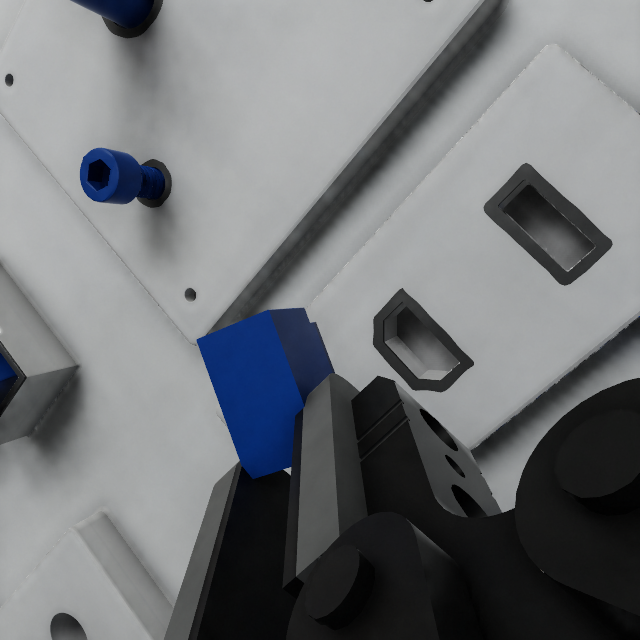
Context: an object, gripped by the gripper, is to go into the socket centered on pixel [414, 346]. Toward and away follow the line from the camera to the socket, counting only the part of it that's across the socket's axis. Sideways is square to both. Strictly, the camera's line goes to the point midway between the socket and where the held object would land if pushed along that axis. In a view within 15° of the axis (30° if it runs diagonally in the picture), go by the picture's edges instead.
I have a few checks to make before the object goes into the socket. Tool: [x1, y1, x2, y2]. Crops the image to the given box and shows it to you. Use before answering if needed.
[230, 170, 610, 550]
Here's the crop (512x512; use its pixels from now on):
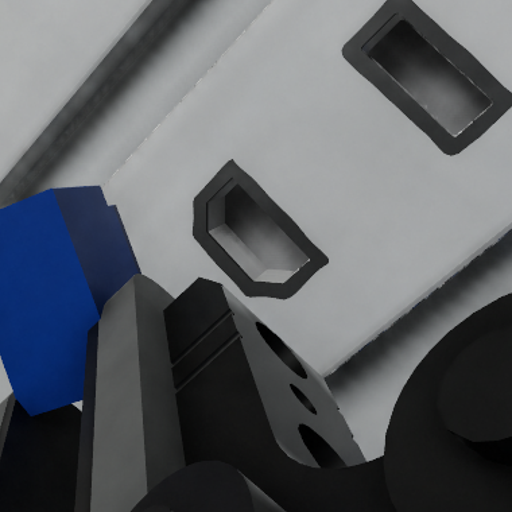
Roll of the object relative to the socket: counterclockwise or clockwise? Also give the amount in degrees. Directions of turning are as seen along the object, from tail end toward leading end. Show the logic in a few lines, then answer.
Across its leading end, its midline runs from (90, 214) to (133, 329)
Matched to the socket, that would run from (71, 226) to (152, 318)
So it's rolled about 22° clockwise
So: clockwise, 22°
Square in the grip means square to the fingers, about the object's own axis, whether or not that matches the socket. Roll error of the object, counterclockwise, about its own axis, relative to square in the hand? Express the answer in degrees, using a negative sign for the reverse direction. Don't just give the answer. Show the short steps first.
Across its leading end, its midline runs from (90, 214) to (133, 329)
Square in the fingers, that would run from (71, 226) to (152, 317)
So it's rolled about 23° clockwise
So: -23
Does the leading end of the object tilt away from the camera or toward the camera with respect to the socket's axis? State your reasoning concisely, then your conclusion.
If it were straight, the object would be seen about 28° from end-on
It's seen about 19° from end-on
Its tail end leans 28 - 19 = 9° toward the camera, so its leading end points away from the camera
So: away
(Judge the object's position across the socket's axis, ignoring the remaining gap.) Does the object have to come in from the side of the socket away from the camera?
Yes
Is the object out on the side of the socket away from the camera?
Yes
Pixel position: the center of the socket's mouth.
(248, 237)
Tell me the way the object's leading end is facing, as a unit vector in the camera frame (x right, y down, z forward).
[0.28, -0.04, 0.96]
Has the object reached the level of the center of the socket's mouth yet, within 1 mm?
no
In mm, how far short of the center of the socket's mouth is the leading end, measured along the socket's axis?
31.5 mm
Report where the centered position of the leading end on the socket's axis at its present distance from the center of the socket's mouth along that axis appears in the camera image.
(184, 276)
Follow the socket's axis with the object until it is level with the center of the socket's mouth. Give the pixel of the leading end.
(189, 234)
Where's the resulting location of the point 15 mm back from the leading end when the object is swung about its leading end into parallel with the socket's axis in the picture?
(56, 297)
